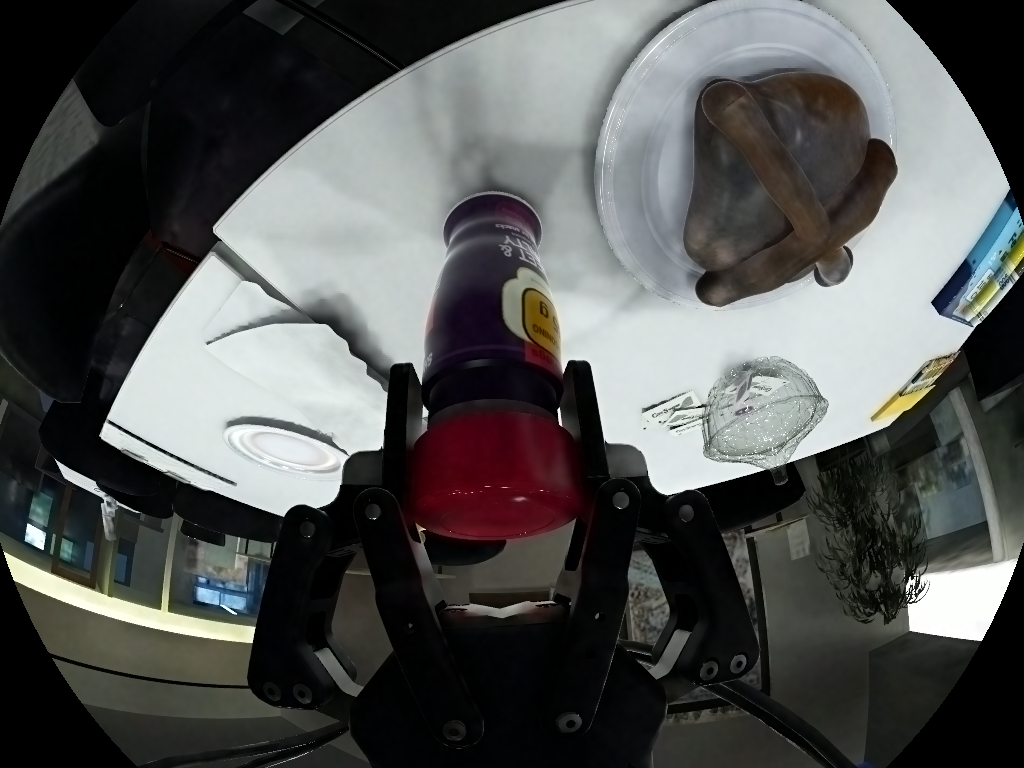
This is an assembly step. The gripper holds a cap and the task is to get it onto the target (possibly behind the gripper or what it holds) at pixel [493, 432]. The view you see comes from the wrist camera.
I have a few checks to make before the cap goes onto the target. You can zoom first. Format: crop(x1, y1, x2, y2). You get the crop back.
crop(410, 380, 670, 640)
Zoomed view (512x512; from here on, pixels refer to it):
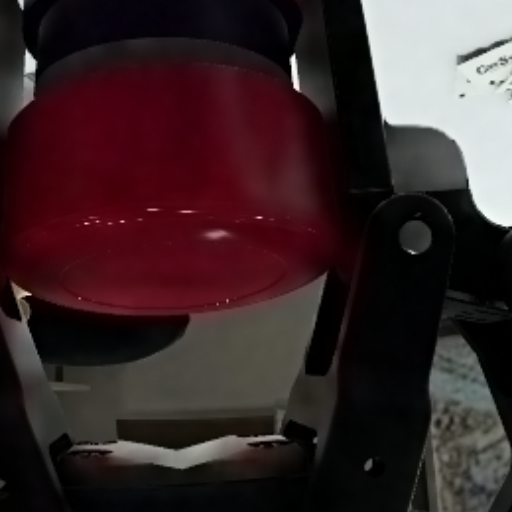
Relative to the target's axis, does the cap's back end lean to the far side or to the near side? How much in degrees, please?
6.1° to the near side
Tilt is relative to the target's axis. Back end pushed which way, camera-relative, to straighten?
Away from the camera.
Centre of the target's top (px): (163, 102)
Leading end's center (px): (166, 151)
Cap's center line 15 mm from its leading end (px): (170, 240)
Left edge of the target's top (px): (34, 103)
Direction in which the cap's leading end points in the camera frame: [-0.07, -0.78, 0.62]
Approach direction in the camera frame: [-0.04, -0.84, 0.53]
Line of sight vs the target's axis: 65.1°
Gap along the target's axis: 8 mm
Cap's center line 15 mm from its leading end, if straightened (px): (167, 243)
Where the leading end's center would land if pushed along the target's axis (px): (165, 104)
